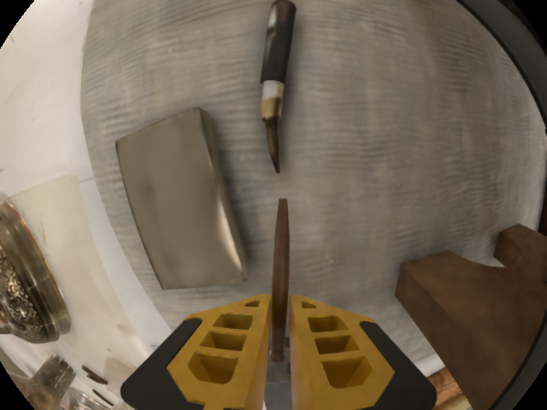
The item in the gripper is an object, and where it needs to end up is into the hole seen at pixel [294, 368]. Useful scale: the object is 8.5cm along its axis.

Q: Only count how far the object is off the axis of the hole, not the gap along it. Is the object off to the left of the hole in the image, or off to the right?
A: It's off to the left.

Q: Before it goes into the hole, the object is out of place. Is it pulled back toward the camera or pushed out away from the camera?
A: Pulled back

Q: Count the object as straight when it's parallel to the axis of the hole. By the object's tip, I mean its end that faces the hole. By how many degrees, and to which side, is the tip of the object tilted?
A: 4° to the left

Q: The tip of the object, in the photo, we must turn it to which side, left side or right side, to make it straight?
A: right

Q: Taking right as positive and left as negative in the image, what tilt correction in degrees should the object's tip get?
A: 4°
